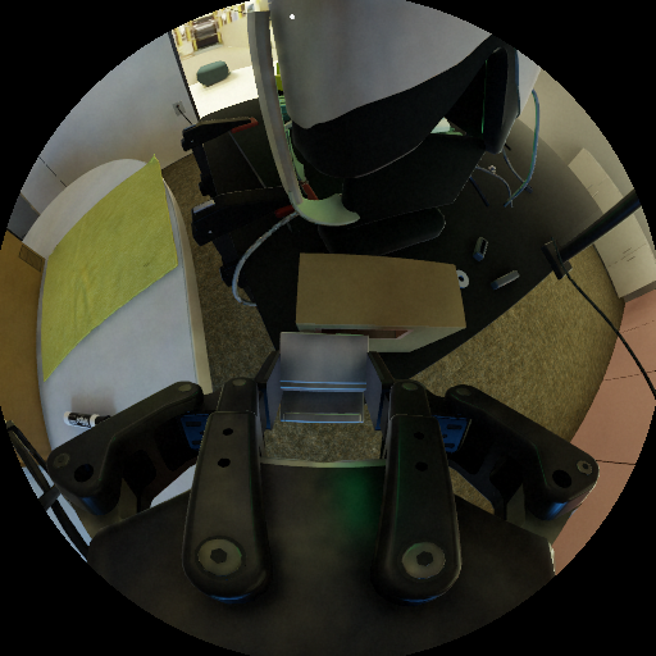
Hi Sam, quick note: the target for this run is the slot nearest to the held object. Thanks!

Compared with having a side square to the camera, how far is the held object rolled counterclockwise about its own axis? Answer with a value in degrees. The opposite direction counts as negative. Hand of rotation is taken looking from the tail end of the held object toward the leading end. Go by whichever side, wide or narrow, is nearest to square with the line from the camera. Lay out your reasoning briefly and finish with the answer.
Across its leading end, its midline runs from [282, 337] to [365, 340]
Square to the camera, that would run from [282, 338] to [365, 339]
So it's rolled about 2° clockwise
Final answer: -2
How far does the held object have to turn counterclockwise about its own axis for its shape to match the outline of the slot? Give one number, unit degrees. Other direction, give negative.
1
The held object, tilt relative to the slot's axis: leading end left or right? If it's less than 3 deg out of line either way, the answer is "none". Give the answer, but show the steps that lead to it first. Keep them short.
Leading end at [324, 339]
30 mm back along its center line: [323, 397]
If it were straight, that would be at [323, 397]
The difference has a component of 0.4 px right
At about 2.04 px/mm, that's 0.4 / 2.04 = 0.2 mm
Its tail end leans asin(0.2 / 30) = 0° that way
Final answer: none
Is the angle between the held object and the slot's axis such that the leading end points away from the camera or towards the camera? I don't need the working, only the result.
away
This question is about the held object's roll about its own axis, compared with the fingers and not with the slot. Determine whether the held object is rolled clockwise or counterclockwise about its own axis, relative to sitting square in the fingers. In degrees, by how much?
clockwise, 2 deg
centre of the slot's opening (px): [362, 334]
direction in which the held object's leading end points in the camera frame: [0.01, -0.93, 0.38]
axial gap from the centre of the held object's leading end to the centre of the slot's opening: 2.9 mm
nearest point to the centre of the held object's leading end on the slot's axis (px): [362, 339]
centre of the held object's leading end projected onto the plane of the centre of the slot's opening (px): [324, 333]
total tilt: 8 deg
